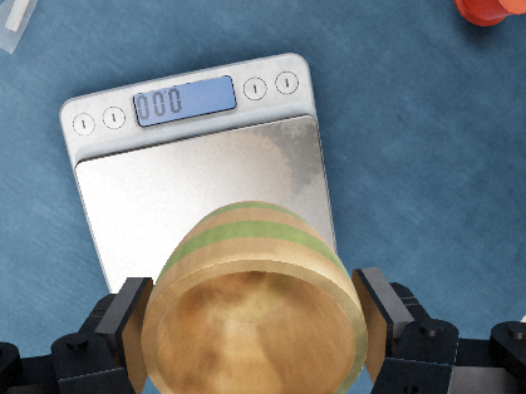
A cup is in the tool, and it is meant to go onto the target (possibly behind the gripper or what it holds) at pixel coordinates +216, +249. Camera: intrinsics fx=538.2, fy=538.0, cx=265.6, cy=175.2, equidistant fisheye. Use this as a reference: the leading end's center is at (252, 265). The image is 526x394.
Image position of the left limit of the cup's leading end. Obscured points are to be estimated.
(180, 269)
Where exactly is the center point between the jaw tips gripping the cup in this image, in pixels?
(253, 307)
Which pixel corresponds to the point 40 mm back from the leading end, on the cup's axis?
(255, 343)
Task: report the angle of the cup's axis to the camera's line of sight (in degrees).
31°
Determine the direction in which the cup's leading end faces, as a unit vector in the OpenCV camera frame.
[-0.04, -0.37, 0.93]
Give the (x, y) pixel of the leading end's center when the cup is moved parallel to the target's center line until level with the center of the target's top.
(243, 216)
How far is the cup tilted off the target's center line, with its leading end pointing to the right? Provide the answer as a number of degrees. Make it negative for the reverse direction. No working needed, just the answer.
4
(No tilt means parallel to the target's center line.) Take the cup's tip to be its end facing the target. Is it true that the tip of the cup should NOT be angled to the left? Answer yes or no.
no
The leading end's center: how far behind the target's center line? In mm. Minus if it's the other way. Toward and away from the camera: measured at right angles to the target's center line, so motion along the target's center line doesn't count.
-14
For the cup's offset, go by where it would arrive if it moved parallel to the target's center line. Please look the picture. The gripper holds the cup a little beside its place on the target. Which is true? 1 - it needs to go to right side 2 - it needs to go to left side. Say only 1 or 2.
2
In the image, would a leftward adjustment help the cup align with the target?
Yes
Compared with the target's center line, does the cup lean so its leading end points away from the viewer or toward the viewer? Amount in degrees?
Toward, 5°
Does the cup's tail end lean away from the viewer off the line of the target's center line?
Yes
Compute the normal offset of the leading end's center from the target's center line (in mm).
18 mm
